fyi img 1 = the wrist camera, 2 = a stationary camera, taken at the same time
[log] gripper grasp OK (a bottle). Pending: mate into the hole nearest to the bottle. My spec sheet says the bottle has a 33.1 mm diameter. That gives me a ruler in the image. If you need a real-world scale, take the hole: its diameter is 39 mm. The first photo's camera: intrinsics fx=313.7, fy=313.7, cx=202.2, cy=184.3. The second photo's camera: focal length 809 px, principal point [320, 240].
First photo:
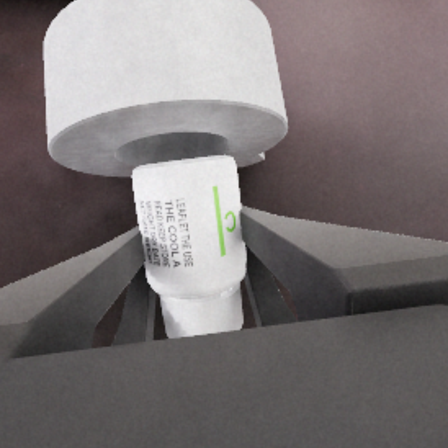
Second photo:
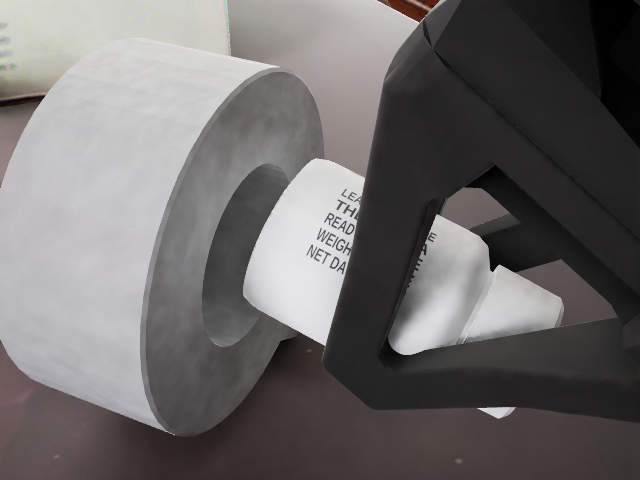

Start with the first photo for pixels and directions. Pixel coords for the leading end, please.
[183, 160]
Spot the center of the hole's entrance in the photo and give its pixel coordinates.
[173, 151]
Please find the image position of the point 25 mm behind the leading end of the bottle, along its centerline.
[193, 236]
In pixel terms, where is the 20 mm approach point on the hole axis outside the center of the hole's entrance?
[180, 209]
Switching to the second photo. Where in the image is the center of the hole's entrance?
[250, 255]
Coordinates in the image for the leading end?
[279, 227]
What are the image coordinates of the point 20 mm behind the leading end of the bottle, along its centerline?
[367, 273]
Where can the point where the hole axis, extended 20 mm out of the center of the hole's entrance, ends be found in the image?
[340, 282]
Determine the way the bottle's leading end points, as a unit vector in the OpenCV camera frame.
[-0.88, -0.46, 0.15]
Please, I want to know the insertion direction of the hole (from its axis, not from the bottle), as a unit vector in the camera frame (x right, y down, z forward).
[-0.91, -0.26, 0.31]
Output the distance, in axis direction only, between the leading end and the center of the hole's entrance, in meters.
0.0051 m
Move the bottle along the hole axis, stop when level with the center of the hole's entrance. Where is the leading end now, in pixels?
[257, 220]
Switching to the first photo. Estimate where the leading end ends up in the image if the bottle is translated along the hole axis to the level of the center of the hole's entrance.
[181, 145]
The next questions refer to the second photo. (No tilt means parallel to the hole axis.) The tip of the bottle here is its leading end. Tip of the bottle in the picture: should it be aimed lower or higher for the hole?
lower
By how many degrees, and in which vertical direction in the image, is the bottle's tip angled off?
12° up
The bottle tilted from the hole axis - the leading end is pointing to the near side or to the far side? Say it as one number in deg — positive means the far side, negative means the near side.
-10
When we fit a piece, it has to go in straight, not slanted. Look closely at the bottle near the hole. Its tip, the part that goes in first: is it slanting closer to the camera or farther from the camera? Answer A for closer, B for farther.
A
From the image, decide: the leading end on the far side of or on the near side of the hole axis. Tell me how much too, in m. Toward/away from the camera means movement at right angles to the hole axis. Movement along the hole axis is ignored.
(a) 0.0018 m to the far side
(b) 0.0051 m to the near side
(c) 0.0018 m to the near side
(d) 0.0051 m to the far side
c
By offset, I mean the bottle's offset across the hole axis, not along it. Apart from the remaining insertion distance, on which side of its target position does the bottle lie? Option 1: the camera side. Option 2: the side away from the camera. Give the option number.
1
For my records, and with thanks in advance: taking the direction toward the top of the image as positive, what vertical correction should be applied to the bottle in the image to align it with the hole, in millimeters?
-7.2 mm
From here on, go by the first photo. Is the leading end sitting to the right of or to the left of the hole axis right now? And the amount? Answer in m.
right, 0.0028 m
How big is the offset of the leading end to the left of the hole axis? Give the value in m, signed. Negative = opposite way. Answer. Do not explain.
-0.0028
